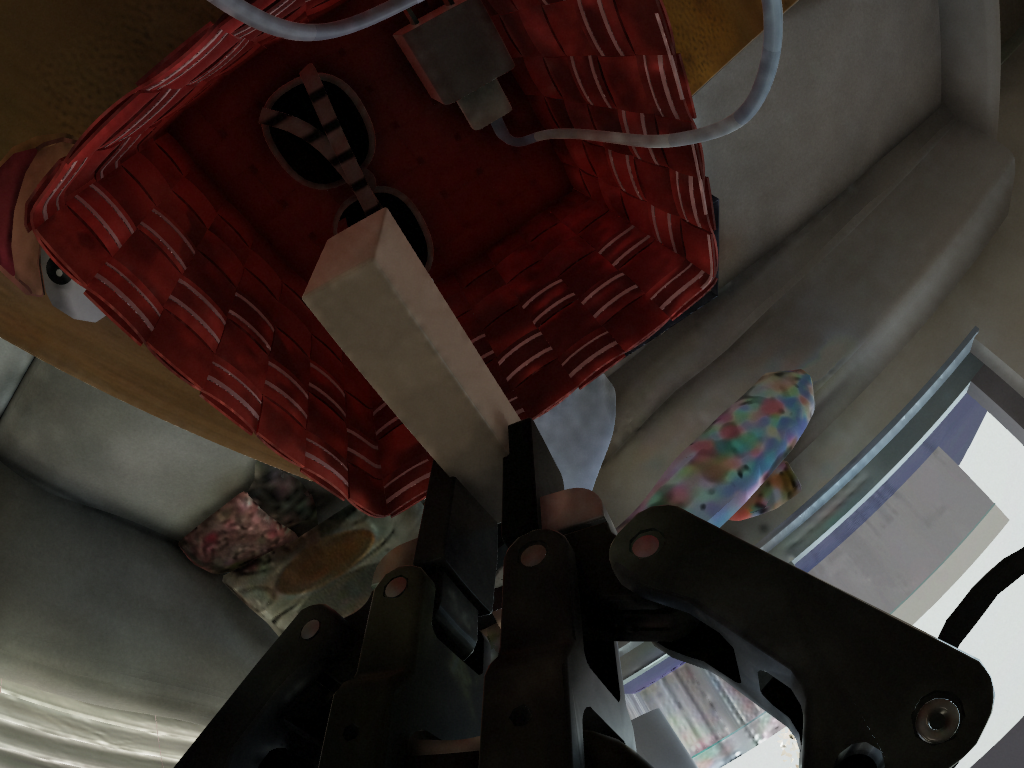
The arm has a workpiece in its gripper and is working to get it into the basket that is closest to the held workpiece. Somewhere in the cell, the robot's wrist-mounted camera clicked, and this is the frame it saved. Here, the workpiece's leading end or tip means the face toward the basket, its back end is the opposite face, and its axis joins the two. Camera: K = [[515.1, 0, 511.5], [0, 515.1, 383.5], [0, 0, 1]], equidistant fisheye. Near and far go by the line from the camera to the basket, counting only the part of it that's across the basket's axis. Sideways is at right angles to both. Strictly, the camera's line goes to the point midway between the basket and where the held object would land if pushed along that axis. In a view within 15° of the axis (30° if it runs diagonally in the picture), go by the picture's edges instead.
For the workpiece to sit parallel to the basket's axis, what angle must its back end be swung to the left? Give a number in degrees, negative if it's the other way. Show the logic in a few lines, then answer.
Leading end at (442, 351)
20 mm back along its center line: (444, 408)
If it were straight, that would be at (469, 405)
The difference has a component of 22.8 px to the left
At about 4.81 px/mm, that's 22.8 / 4.81 = 4.7 mm
Its back end leans asin(4.7 / 20) = 14° that way, so its leading end points to the right
Answer: -14
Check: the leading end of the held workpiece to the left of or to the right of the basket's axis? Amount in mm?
13.8 mm left
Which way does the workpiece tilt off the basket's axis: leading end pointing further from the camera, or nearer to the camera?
further
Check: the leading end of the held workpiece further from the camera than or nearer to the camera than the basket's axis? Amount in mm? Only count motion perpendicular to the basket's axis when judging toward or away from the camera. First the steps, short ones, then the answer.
Leading end at (442, 351), basket at (441, 229)
Gap along the axis ≈ 8.3 mm
Pushed straight in, it lands at (433, 333)
Its miss has a component of 86.6 px further from the camera
Scale that way ≈ 3.63 px/mm
Offset = 86.6 / 3.63 = 23.9 mm
Answer: 23.9 mm further
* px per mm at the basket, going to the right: 4.5
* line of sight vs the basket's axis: 26 deg
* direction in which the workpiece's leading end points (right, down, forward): [-0.12, -0.63, 0.76]
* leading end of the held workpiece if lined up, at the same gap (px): (451, 242)
